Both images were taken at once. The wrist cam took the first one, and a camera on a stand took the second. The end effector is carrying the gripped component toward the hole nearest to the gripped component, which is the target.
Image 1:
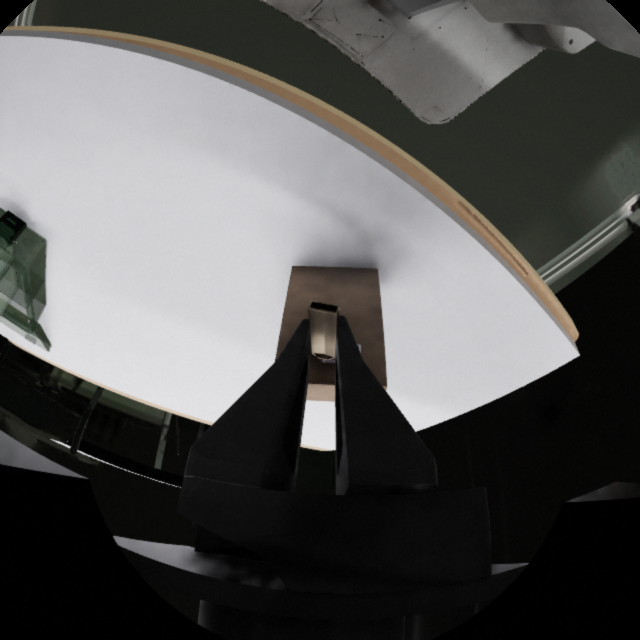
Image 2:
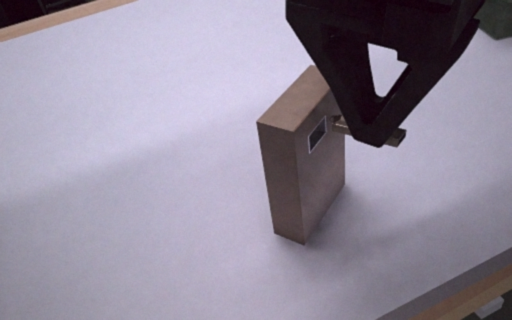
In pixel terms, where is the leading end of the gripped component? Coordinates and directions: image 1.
(324, 355)
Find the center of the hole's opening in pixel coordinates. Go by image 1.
(341, 353)
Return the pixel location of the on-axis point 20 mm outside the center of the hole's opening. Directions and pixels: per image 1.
(343, 330)
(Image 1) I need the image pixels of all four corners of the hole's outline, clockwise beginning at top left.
(324, 344), (358, 345), (359, 363), (323, 361)
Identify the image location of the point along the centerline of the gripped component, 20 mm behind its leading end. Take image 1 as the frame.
(324, 332)
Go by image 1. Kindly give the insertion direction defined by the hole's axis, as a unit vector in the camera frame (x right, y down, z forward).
[0.02, 0.61, 0.79]
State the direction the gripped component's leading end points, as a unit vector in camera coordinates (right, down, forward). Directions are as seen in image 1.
[0.02, 0.60, 0.80]
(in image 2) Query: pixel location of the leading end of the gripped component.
(330, 120)
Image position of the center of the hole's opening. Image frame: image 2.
(317, 134)
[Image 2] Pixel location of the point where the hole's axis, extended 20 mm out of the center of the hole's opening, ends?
(354, 144)
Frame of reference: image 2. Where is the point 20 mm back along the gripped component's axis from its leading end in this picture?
(367, 130)
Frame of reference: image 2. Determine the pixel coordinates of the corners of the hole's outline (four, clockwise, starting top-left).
(325, 116), (325, 132), (310, 152), (308, 136)
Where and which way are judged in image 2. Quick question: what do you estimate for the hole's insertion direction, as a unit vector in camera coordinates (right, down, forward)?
[-0.84, -0.27, 0.48]
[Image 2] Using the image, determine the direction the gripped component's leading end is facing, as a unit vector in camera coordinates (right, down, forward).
[-0.83, -0.27, 0.49]
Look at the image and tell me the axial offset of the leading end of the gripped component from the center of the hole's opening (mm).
3.0 mm
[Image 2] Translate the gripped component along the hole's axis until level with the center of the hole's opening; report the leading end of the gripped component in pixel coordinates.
(324, 119)
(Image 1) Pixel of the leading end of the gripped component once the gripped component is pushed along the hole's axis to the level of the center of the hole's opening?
(324, 359)
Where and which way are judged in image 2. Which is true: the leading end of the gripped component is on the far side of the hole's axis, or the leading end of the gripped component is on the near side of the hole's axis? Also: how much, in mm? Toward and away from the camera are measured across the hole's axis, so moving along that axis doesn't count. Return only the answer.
far side, 3.9 mm
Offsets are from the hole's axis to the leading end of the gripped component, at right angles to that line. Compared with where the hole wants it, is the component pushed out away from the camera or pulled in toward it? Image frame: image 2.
Pushed out
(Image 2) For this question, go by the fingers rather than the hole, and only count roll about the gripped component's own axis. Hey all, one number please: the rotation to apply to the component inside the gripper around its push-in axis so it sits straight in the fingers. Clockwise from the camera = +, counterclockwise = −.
-11°
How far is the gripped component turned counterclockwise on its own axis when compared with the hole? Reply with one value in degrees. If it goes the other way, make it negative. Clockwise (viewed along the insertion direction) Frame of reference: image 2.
-10
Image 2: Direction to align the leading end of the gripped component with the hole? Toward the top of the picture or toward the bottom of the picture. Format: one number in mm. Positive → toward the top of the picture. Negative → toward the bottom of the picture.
-8.2
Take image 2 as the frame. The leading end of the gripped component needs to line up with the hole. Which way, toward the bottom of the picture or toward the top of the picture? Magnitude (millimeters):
down, 8.2 mm
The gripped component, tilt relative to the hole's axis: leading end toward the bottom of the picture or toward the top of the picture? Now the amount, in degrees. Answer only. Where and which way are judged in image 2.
0°
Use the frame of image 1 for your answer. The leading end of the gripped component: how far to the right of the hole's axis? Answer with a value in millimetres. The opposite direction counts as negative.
-8.4
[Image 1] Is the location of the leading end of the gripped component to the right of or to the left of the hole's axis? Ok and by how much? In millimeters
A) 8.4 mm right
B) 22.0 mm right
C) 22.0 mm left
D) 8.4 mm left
D
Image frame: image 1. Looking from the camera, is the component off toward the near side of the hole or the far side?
Near side
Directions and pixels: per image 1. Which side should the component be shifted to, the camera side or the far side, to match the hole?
The far side, 3.5 mm.
